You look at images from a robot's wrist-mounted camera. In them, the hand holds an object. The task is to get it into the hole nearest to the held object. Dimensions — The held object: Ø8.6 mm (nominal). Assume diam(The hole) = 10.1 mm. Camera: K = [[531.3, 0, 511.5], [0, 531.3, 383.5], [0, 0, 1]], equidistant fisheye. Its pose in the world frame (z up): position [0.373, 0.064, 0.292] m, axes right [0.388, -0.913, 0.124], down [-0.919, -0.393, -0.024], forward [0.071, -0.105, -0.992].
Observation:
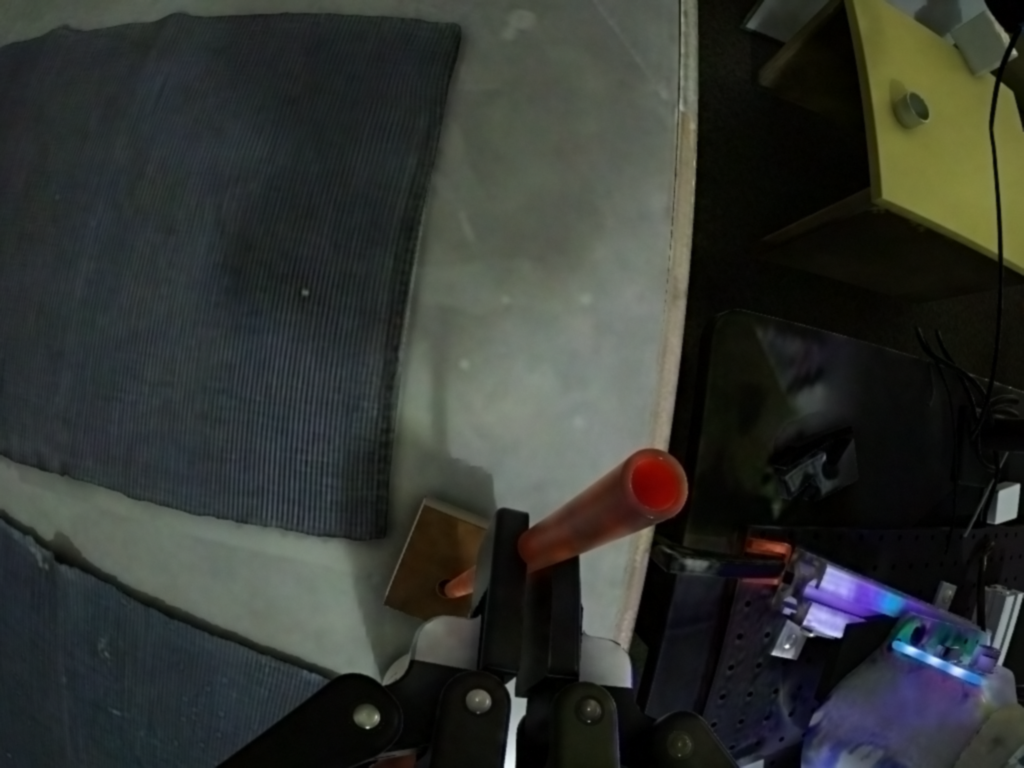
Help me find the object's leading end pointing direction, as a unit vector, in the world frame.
[-0.40, -0.07, -0.91]
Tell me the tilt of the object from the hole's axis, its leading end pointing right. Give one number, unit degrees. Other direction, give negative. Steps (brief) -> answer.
Leading end at (452, 589)
50 mm back along its center line: (464, 584)
If it were straight, that would be at (454, 630)
The difference has a component of 11.3 px right
At about 2.35 px/mm, that's 11.3 / 2.35 = 4.8 mm
Its back end leans asin(4.8 / 50) = 6° that way, so its leading end points left
So: -6
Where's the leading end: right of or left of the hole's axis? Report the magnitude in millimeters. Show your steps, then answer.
Leading end at (452, 589), hole at (447, 588)
Gap along the axis ≈ 1.7 mm
Pushed straight in, it lands at (452, 588)
Its miss has a component of 5.6 px right
Scale that way ≈ 1.93 px/mm
Offset = 5.6 / 1.93 = 2.9 mm
So: 2.9 mm right
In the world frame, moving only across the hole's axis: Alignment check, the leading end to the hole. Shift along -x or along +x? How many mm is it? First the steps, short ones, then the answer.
Move right ≈ -2.9 mm, along [0.40, -0.92, 0.00]
Move farther from the camera ≈ -0.3 mm, along [-0.92, -0.40, 0.00]
x: -2.9 × 0.4 + -0.3 × -0.92 = -0.9 mm
So: 0.9 mm -x
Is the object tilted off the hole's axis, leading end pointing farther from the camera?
Yes
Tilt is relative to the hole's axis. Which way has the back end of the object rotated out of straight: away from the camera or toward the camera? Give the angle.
Toward the camera, 23°
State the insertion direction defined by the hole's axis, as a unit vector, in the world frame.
[0.00, 0.00, -1.00]
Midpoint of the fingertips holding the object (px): (524, 534)
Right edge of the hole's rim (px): (456, 588)
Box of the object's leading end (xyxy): [444, 581, 461, 598]
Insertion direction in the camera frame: [-0.12, 0.02, 0.99]
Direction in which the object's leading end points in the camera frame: [-0.21, 0.42, 0.88]
